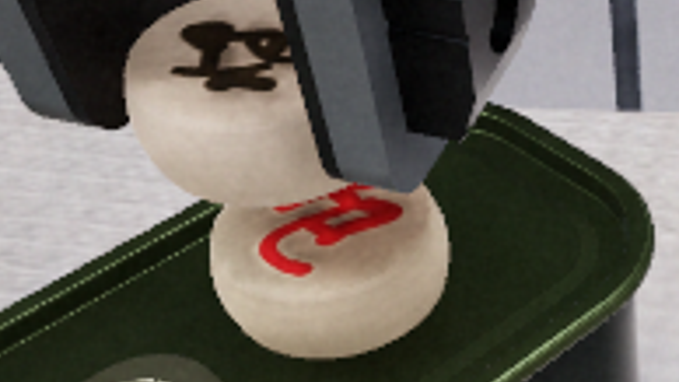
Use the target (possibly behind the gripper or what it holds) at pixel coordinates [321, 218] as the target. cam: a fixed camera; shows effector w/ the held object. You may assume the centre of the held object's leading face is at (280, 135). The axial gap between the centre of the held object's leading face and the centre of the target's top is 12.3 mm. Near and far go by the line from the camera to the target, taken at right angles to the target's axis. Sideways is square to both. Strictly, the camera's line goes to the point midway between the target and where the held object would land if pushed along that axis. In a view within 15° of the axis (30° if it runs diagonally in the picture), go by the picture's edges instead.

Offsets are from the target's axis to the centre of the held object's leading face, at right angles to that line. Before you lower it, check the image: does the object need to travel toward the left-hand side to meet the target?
No

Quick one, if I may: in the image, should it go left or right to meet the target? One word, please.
right

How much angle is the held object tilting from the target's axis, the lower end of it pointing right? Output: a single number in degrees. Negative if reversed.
-2

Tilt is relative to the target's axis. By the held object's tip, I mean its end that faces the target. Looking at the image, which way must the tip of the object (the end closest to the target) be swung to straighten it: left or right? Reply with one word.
right

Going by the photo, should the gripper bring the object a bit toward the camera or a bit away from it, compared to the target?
A bit away from the camera, 1.5 mm.
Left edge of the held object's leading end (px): (153, 162)
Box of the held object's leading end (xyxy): [153, 66, 403, 214]
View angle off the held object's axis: 55 degrees
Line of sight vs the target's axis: 51 degrees
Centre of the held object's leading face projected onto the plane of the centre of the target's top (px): (310, 230)
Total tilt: 2 degrees
